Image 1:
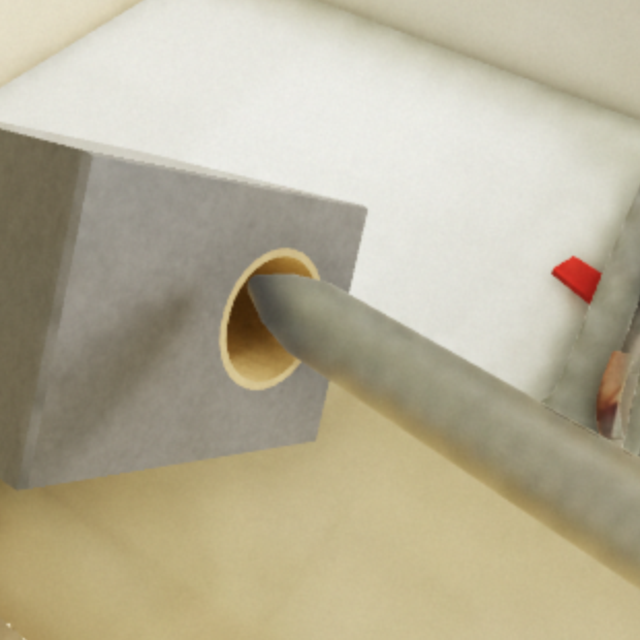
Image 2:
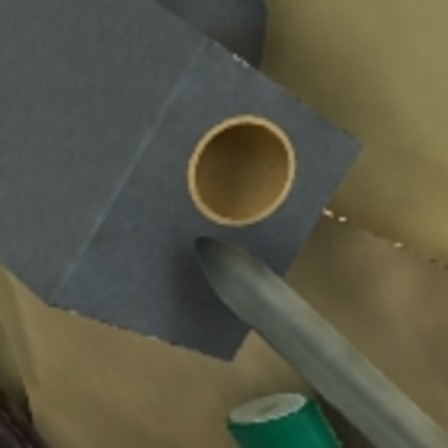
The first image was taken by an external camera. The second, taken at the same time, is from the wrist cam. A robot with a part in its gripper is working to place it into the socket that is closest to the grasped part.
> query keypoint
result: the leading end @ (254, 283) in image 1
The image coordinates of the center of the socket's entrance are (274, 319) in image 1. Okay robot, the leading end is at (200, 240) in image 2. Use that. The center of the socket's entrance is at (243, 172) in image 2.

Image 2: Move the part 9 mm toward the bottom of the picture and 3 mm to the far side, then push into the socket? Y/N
No. That move goes the wrong way. Tilt the part's back end 5 deg toward the top of the picture and 8 deg to the near side, pivoting on its leading end. Shift the part 9 mm toward the top of the picture and 3 mm to the far side. Then guide it straight in.
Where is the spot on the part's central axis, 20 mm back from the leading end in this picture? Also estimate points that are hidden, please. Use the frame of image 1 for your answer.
(431, 390)
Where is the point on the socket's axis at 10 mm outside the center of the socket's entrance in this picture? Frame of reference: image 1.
(356, 350)
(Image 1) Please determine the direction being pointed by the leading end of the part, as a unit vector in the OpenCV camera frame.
[-0.68, -0.35, 0.65]
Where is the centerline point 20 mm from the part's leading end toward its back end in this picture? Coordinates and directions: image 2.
(314, 349)
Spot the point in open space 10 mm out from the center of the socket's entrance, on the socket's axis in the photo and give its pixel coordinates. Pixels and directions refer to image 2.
(296, 210)
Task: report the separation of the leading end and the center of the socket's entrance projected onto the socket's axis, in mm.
5
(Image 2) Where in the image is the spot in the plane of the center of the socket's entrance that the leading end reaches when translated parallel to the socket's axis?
(176, 221)
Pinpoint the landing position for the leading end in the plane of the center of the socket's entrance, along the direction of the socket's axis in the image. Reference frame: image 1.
(215, 270)
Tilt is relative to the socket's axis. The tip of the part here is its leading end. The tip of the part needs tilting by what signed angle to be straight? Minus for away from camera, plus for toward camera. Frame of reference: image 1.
+5°
